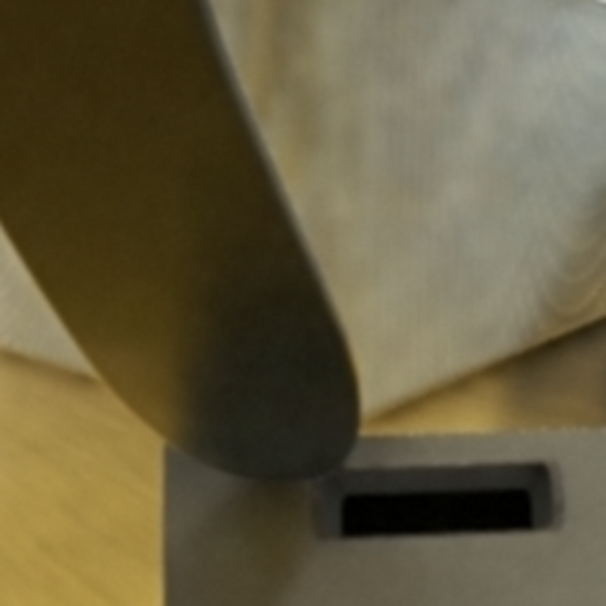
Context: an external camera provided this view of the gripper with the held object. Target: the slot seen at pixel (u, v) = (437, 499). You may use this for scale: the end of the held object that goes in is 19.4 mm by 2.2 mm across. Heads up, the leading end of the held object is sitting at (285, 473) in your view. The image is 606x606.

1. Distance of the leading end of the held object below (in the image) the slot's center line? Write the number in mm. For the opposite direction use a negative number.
-2.0

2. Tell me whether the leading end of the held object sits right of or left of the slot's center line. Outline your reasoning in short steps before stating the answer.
Leading end at (285, 473), slot at (437, 499)
Gap along the axis ≈ 1.3 mm
Pushed straight in, it lands at (287, 475)
Its miss has a component of 151.1 px left
Scale that way ≈ 9.46 px/mm
Offset = 151.1 / 9.46 = 16.0 mm
Final answer: Left

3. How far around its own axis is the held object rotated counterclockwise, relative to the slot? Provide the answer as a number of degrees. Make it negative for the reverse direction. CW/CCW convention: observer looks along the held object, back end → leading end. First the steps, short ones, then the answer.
Across its leading end, its midline runs from (246, 473) to (325, 472)
Matched to the slot, that would run from (246, 474) to (325, 472)
So it's rolled about 1° clockwise
Final answer: -1

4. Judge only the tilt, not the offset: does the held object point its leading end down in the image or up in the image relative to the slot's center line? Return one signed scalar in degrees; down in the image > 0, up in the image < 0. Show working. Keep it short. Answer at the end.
Leading end at (285, 473)
50 mm back along its center line: (114, 174)
If it were straight, that would be at (101, 280)
The difference has a component of 112.8 px up in the image
At about 19.24 px/mm, that's 112.8 / 19.24 = 5.9 mm
Its back end leans asin(5.9 / 50) = 7° that way, so its leading end points down in the image
Final answer: 7

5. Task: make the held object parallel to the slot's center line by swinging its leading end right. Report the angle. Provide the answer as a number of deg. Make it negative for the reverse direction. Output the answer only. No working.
-1

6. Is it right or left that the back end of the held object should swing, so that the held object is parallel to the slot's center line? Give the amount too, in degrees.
Right, 1°
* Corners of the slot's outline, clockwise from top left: (321, 469), (550, 462), (554, 528), (322, 537)
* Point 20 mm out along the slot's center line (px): (438, 464)
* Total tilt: 7°
